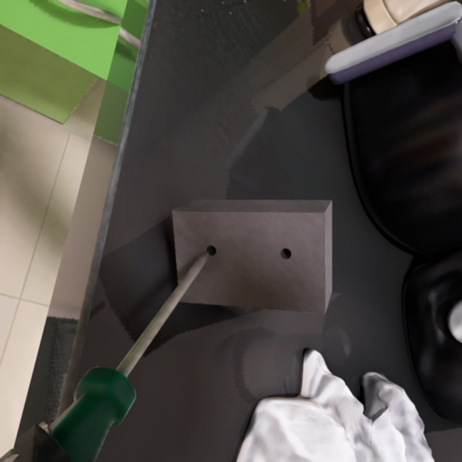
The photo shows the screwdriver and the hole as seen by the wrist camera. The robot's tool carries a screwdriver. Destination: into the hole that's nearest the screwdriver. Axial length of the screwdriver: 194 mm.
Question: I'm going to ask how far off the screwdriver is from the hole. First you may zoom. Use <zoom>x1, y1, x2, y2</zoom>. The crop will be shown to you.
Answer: <zoom>170, 210, 270, 310</zoom>
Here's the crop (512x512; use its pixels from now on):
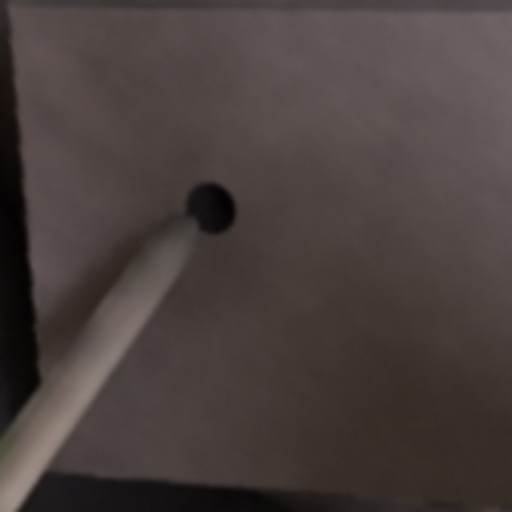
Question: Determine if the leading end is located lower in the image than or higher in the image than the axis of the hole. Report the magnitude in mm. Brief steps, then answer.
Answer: Leading end at x=186, y=225, hole at x=211, y=208
Gap along the axis ≈ 6.8 mm
Pushed straight in, it lands at x=209, y=207
Its miss has a component of 1.0 px toward the top of the picture
Scale that way ≈ 9.08 px/mm
Offset = 1.0 / 9.08 = 0.1 mm
Answer: Higher, 0.1 mm
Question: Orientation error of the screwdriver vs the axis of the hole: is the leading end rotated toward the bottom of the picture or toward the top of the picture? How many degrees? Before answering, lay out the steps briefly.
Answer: Leading end at x=186, y=225
30 mm back along its center line: x=81, y=373
If it were straight, that would be at x=64, y=321
The difference has a component of 52.8 px toward the bottom of the picture
At about 10.38 px/mm, that's 52.8 / 10.38 = 5.1 mm
Its back end leans asin(5.1 / 30) = 10° that way, so its leading end points toward the top of the picture
Answer: Up, 10 deg
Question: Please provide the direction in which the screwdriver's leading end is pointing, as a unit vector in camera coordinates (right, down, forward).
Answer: [0.27, -0.40, 0.88]
